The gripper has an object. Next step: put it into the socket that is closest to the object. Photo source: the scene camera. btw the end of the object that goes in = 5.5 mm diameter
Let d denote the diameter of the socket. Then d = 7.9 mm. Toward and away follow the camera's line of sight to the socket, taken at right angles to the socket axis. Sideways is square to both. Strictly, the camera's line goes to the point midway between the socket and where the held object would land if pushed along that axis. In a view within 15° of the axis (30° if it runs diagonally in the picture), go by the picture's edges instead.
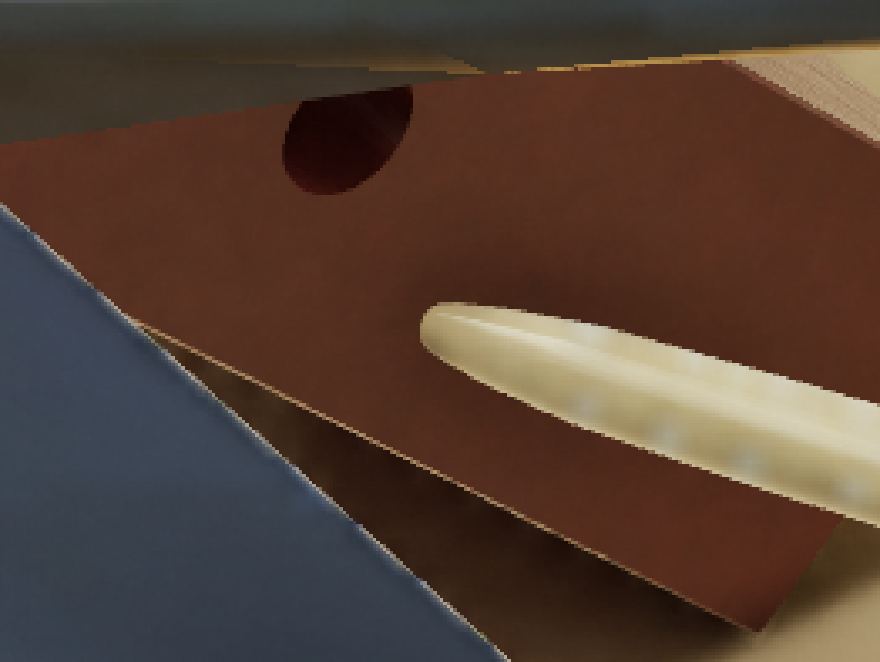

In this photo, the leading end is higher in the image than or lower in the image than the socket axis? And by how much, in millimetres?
Lower, 5 mm
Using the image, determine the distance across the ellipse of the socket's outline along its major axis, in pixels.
156 px
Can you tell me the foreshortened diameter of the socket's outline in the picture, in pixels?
104 px
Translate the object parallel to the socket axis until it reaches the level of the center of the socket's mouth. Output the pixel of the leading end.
[356, 257]
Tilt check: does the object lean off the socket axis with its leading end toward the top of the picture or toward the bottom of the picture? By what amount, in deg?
Down, 13 deg
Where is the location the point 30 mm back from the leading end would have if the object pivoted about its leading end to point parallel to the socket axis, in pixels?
[776, 630]
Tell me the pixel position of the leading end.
[434, 326]
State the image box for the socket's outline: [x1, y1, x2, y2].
[283, 59, 413, 195]
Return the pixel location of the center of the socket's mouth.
[348, 127]
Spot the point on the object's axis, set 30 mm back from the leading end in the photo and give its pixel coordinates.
[745, 426]
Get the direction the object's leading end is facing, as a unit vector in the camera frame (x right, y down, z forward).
[-0.52, -0.14, 0.84]
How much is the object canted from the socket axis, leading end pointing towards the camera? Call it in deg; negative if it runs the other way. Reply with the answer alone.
-19
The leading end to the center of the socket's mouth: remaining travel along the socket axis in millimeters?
7 mm
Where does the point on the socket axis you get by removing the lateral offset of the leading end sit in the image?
[426, 195]
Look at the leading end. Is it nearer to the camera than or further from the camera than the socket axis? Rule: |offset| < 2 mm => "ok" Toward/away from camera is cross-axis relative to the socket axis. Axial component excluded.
Further
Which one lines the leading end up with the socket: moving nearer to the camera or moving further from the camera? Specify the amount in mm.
Nearer, 7 mm
